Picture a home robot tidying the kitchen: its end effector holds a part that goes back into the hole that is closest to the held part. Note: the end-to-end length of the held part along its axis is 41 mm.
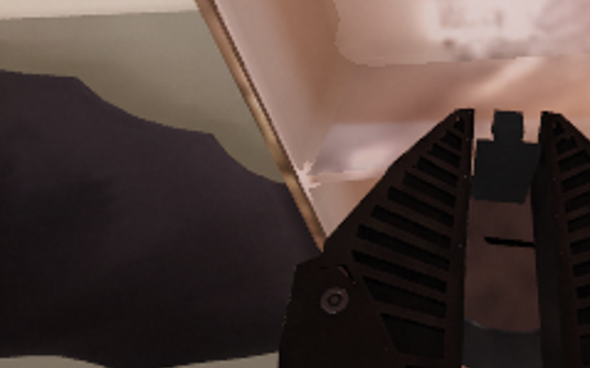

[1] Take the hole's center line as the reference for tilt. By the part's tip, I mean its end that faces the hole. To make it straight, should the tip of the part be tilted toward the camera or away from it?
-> The tip should be tilted 10° toward the camera.
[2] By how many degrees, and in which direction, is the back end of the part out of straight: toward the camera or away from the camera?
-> 10°, toward the camera
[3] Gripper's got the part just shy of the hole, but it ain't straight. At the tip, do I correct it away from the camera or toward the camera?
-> Toward
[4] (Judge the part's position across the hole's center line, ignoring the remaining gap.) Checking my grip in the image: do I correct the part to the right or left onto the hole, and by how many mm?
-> Right, 5.0 mm
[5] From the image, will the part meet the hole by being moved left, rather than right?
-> No
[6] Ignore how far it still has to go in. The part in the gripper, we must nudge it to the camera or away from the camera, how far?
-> Away from the camera, 4.1 mm.
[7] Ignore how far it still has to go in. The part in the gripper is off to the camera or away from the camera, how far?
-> To the camera, 4.1 mm.
